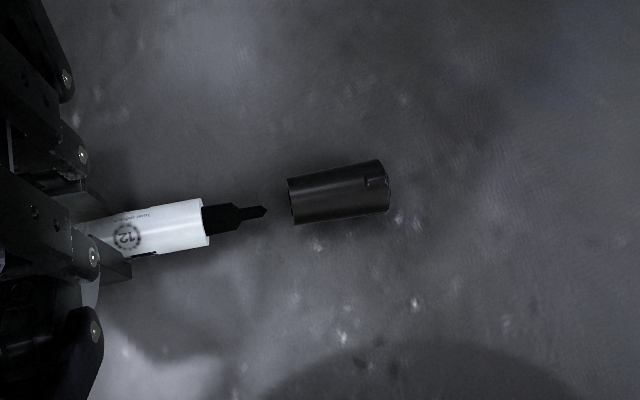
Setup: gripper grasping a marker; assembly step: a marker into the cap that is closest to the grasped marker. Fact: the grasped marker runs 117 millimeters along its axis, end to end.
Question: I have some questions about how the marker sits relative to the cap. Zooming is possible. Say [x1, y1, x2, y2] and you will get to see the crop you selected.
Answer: [170, 90, 350, 270]
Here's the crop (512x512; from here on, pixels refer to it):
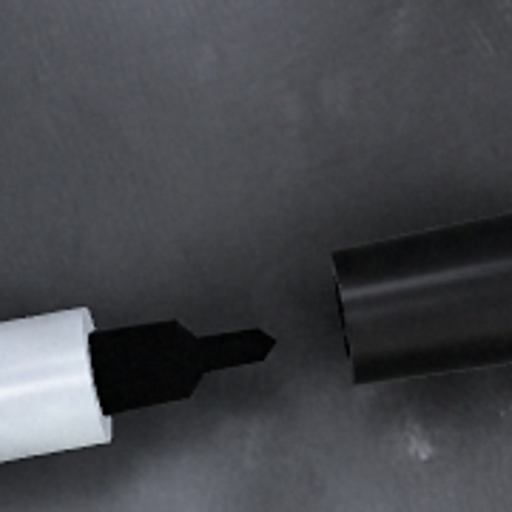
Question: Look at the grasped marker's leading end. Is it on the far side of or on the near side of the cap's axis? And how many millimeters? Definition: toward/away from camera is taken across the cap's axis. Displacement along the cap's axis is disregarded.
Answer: Can't tell exactly from this view: somewhere between 16 mm to the near side and 13 mm to the far side. I'd look again from closer, or from another side.
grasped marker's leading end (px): (277, 341)
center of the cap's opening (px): (342, 318)
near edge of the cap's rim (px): (344, 318)
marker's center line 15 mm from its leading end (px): (149, 364)
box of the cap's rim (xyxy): [333, 274, 350, 363]
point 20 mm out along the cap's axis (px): (171, 349)
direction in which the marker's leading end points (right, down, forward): [0.98, -0.18, 0.11]
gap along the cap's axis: 8 mm
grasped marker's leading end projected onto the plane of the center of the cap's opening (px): (343, 329)
